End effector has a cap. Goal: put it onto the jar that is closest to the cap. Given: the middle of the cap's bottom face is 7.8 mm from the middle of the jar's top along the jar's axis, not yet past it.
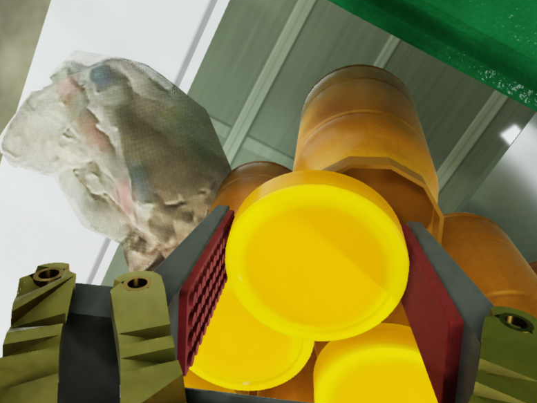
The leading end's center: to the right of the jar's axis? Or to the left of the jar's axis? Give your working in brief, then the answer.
Leading end at (315, 248), jar at (367, 231)
Gap along the axis ≈ 7.8 mm
Pushed straight on, it lands at (315, 235)
Its miss has a component of 52.1 px to the left
Scale that way ≈ 2.85 px/mm
Offset = 52.1 / 2.85 = 18.3 mm
Answer: Left
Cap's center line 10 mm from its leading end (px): (314, 268)
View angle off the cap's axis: 36 deg
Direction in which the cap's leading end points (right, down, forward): [0.11, -0.30, 0.95]
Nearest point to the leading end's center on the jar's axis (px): (370, 244)
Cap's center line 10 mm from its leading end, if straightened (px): (315, 268)
